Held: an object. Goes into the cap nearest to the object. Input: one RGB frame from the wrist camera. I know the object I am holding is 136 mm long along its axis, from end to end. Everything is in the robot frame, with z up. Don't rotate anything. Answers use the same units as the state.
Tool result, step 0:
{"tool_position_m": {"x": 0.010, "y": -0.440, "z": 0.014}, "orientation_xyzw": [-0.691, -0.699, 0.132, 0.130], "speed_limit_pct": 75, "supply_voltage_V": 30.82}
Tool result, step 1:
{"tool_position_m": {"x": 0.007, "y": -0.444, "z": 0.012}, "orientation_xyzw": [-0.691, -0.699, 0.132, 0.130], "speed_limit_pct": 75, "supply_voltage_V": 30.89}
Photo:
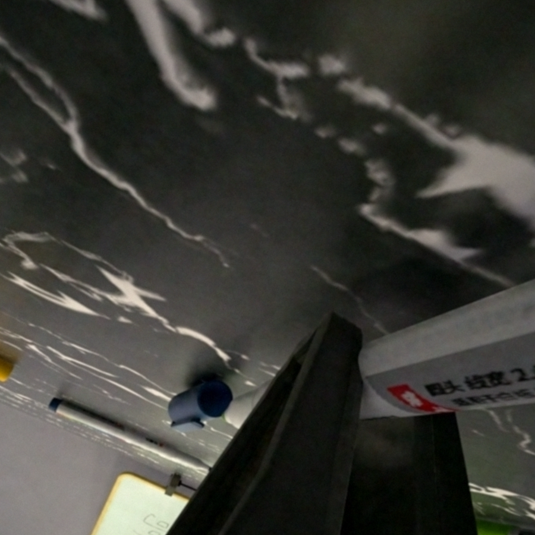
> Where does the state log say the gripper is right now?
{"x": 0.007, "y": -0.444, "z": 0.012}
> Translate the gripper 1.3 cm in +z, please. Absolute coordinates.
{"x": 0.007, "y": -0.444, "z": 0.025}
